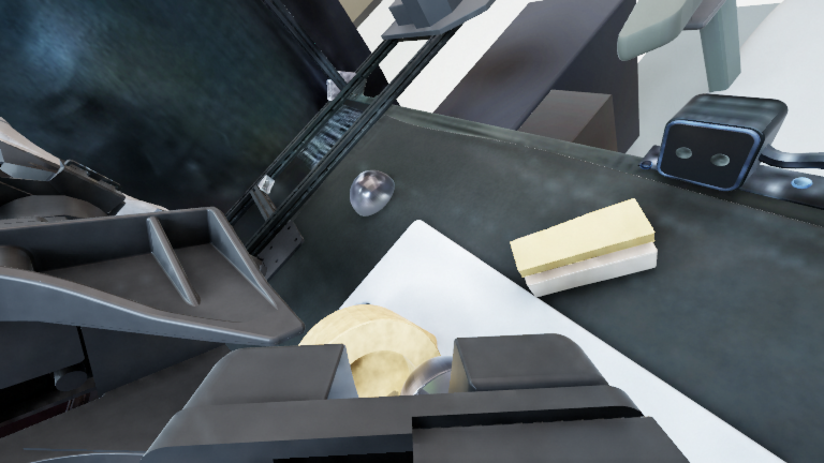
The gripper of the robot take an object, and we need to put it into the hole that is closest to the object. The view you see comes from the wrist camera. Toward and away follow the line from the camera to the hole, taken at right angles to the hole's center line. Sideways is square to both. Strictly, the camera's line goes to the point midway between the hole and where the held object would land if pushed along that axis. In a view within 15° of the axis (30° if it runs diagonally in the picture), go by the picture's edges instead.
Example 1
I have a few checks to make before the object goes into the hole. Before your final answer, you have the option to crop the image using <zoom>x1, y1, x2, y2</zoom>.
<zoom>250, 143, 570, 463</zoom>
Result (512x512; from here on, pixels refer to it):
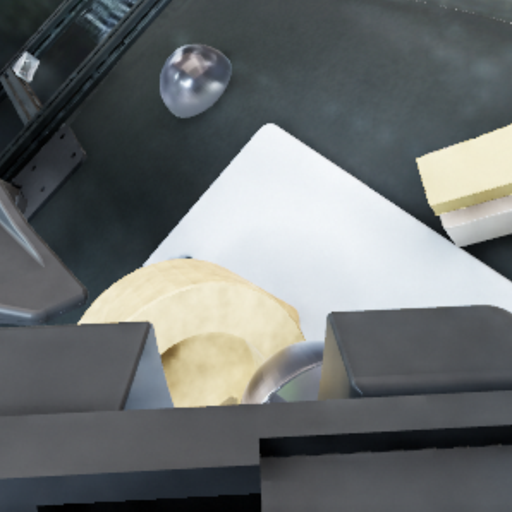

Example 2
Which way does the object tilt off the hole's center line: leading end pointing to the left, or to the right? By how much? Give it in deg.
14° right

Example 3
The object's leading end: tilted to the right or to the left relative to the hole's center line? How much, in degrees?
14° right

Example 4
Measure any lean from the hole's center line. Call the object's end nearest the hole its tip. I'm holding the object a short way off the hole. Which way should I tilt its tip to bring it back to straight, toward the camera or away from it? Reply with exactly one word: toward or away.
away
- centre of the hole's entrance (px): [204, 411]
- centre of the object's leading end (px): [290, 373]
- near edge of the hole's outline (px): [155, 359]
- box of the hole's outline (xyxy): [124, 332, 274, 491]
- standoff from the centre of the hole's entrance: 11.8 mm
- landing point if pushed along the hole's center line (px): [273, 358]
